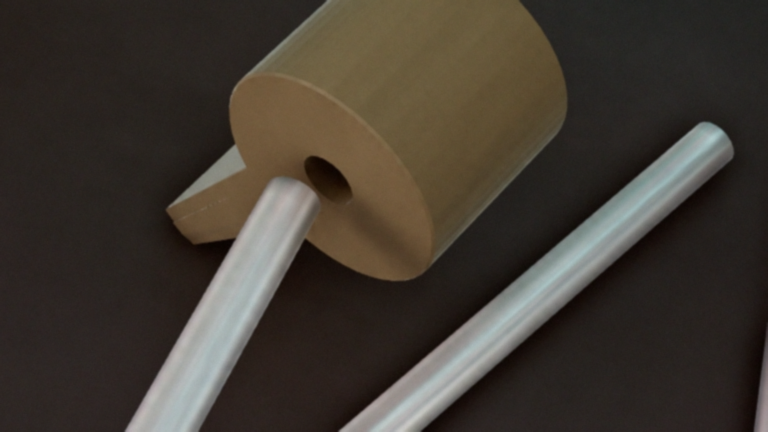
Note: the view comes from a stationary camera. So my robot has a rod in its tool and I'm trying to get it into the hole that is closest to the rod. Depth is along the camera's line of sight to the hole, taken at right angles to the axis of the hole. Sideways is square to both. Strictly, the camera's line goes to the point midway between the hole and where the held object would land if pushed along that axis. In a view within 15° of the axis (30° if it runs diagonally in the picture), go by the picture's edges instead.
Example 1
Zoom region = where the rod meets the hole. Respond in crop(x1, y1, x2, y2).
crop(140, 80, 460, 400)
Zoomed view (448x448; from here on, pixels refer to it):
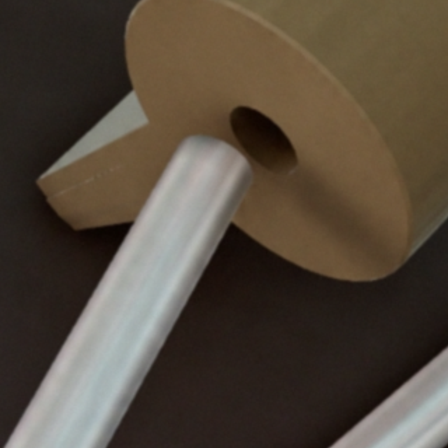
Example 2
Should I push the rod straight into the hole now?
Not yet. Swing the rod's tail end 13° toward the top of the picture and 9° away from the viewer, pivoting on its leading end. Move the rod 2.4 mm toward the bottom of the picture and 1.3 mm toward the viewer. Then push it straight in.
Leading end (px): [215, 163]
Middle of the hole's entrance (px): [263, 140]
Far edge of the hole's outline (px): [248, 155]
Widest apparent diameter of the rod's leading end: 82 px
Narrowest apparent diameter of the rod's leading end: 46 px
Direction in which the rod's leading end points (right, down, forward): [0.38, -0.72, 0.58]
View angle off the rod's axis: 56°
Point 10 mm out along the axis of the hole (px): [218, 185]
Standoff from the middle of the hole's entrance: 7.2 mm
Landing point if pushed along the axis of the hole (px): [248, 131]
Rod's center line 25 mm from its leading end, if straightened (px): [97, 278]
